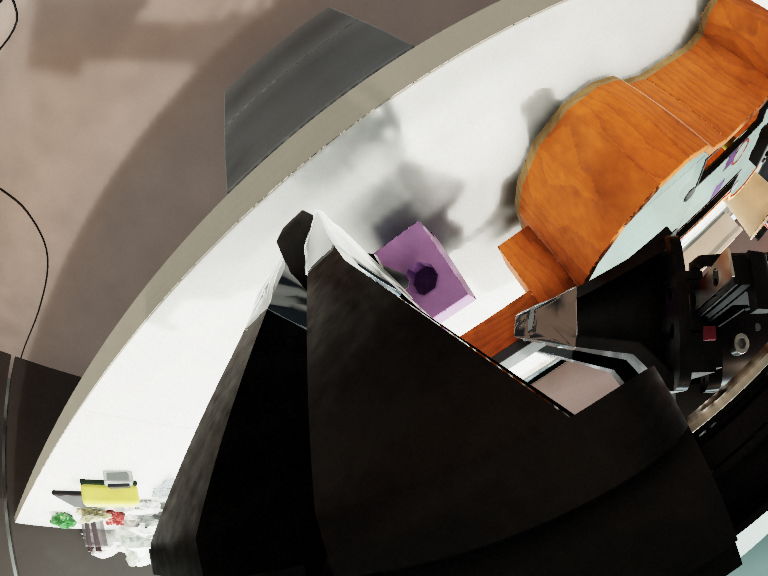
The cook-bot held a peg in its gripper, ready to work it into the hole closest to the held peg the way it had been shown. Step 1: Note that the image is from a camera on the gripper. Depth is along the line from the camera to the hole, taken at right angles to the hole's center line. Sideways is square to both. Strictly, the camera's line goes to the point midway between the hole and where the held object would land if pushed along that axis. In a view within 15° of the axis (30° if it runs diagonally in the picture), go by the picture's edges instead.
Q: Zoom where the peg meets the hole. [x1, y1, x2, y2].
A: [340, 220, 450, 330]
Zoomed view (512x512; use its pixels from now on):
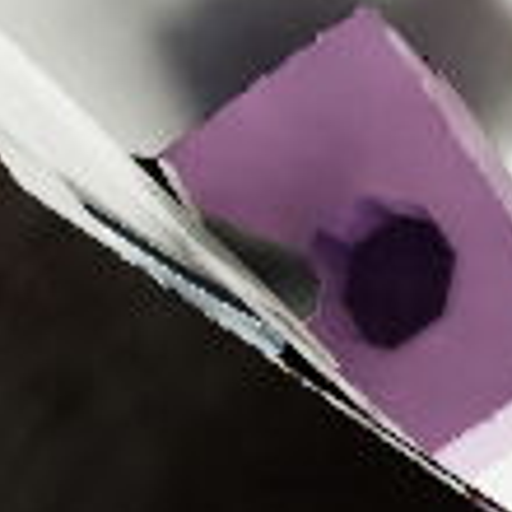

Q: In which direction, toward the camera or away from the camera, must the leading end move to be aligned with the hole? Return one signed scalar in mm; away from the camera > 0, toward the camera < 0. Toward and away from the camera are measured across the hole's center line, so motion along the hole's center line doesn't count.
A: -5.3

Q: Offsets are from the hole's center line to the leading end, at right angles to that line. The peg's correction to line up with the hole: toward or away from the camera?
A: Toward

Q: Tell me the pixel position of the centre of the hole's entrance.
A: (378, 271)

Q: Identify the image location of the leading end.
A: (296, 296)

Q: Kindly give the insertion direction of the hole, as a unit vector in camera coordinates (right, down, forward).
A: [0.36, 0.08, 0.93]

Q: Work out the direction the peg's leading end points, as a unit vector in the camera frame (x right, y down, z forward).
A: [0.45, 0.12, 0.89]

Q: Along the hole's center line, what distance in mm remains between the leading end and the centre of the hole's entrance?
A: 2.1 mm

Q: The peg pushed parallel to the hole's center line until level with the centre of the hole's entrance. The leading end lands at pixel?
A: (304, 298)

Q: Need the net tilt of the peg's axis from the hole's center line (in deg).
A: 6.1
